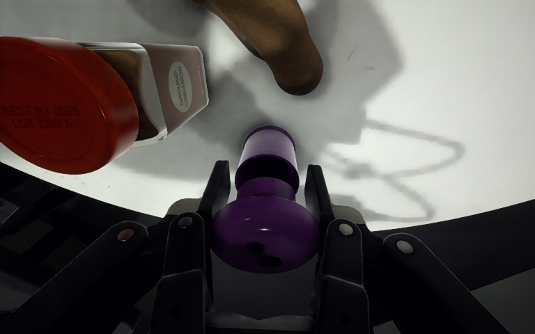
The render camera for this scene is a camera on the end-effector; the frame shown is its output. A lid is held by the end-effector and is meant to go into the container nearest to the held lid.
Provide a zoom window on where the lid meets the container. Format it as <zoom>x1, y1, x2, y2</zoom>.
<zoom>170, 90, 400, 320</zoom>
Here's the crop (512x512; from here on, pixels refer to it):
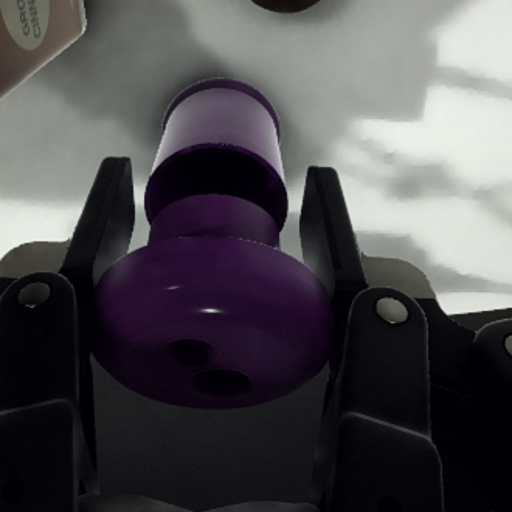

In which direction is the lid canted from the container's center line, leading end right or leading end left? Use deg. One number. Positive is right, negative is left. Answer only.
-1

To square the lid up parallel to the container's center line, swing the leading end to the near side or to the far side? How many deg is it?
14° to the far side

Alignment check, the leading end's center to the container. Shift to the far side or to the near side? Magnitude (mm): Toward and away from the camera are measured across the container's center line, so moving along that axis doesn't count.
12.4 mm to the far side

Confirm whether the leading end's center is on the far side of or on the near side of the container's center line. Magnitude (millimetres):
12.4 mm to the near side
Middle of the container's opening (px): (215, 207)
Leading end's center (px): (214, 239)
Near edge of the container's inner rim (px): (220, 147)
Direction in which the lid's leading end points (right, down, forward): [0.03, -0.68, 0.74]
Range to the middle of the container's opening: 14.1 cm
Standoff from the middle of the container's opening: 32.0 mm
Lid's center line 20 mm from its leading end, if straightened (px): (209, 303)
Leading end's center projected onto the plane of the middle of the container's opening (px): (219, 171)
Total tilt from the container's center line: 14°
